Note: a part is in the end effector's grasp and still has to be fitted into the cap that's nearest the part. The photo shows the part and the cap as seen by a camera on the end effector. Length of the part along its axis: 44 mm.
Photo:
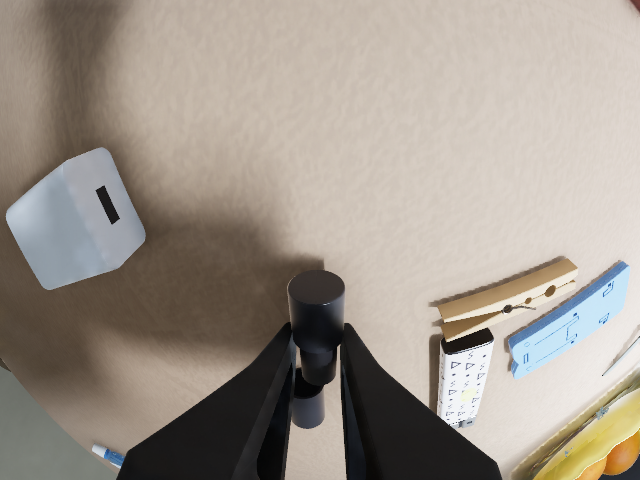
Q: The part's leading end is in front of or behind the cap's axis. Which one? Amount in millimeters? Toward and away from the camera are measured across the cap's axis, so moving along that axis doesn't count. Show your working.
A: Leading end at [319, 371], cap at [303, 382]
Gap along the axis ≈ 11.9 mm
Pushed straight in, it lands at [319, 388]
Its miss has a component of 7.3 px toward the viewer
Scale that way ≈ 1.86 px/mm
Offset = 7.3 / 1.86 = 3.9 mm
Answer: 3.9 mm in front
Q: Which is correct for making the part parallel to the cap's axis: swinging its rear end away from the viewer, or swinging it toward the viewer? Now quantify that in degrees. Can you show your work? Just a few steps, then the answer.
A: If it were straight, the part would be seen about 38° from end-on
It's seen about 36° from end-on
Its rear end leans 38 - 36 = 2° toward the viewer, so its leading end points away from the viewer
Answer: 2° away
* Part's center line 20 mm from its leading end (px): [318, 338]
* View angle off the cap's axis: 36°
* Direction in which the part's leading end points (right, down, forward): [0.02, 0.87, 0.48]
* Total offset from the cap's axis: 7.7 mm
